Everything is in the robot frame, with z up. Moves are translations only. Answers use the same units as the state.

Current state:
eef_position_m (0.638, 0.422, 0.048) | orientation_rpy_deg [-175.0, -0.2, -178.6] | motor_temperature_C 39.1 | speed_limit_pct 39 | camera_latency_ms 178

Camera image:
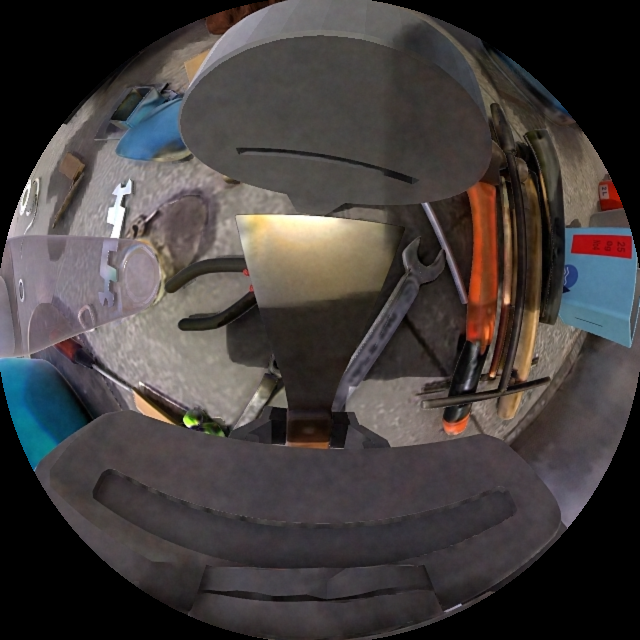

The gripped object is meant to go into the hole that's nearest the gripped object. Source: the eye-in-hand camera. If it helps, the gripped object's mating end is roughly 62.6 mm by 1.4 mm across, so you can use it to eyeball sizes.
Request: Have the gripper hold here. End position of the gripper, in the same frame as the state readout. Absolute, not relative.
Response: (0.638, 0.422, 0.048)

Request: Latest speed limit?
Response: 39%
